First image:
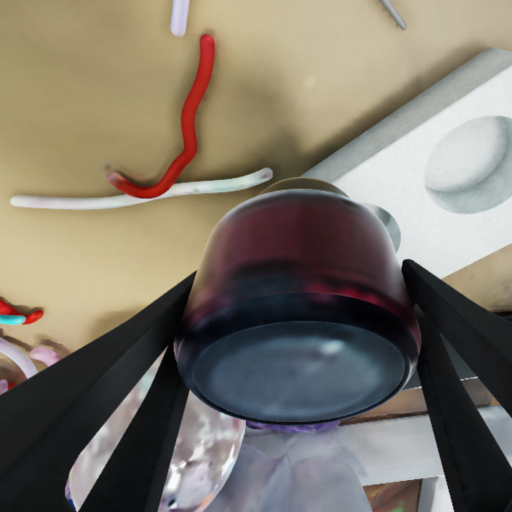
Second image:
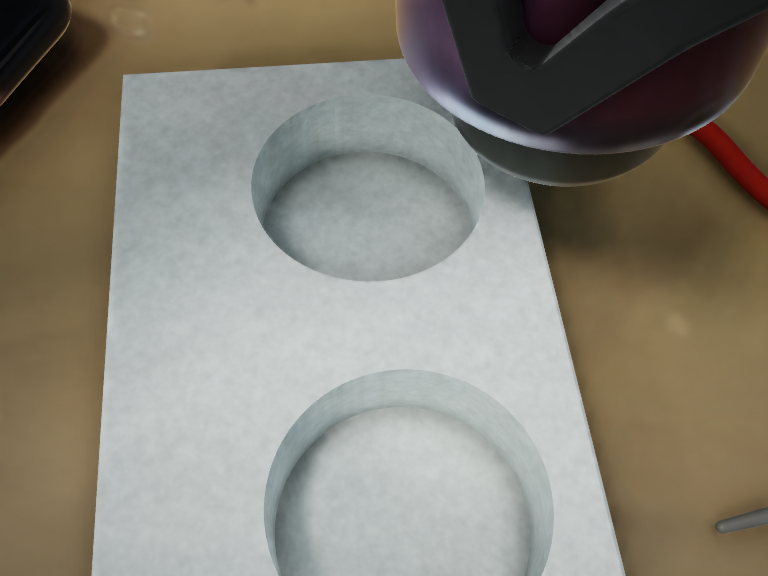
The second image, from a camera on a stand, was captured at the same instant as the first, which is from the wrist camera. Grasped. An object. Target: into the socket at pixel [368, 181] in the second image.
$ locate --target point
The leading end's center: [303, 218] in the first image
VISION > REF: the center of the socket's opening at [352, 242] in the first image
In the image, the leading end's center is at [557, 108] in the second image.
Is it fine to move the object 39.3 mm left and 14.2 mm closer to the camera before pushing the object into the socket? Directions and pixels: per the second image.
No. Tilt the object's rear end 4° right, pivoting on its leading end. Then make that move, and slide it straight in.
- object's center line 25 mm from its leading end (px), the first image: [303, 262]
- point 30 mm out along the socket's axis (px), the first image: [361, 286]
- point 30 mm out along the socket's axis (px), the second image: [371, 92]
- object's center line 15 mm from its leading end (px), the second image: [569, 56]
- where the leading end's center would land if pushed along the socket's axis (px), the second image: [539, 163]
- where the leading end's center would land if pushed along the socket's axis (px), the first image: [303, 194]
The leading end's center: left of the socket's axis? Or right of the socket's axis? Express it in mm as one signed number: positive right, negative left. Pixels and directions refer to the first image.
-22.3
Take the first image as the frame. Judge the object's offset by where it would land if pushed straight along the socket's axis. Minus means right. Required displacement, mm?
-22.3 mm
